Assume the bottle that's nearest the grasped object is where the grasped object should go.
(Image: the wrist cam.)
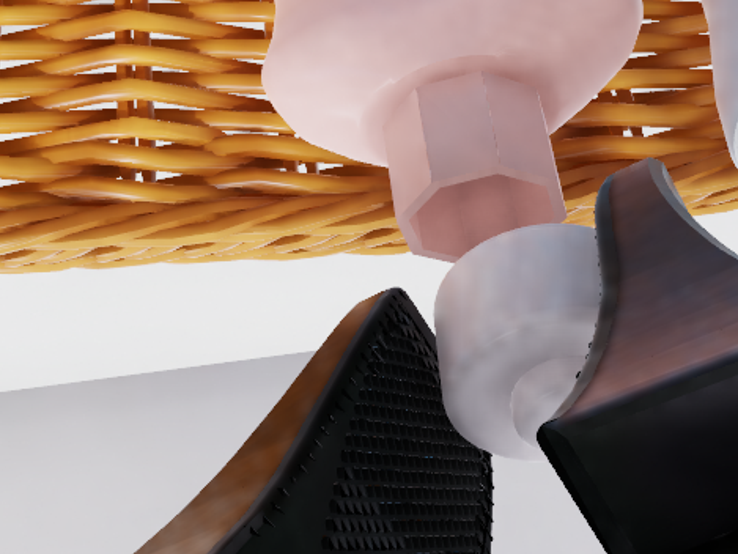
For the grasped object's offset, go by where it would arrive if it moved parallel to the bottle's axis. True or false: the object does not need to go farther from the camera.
True

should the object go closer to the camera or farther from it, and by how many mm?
closer to the camera, 6 mm

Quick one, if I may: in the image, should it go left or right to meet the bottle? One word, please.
left

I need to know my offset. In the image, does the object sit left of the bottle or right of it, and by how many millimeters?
Right of it, 5 mm

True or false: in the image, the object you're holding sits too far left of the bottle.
False

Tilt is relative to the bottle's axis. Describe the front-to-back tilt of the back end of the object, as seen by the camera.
Leaning toward the camera

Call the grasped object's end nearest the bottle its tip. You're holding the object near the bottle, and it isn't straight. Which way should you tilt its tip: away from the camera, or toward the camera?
toward
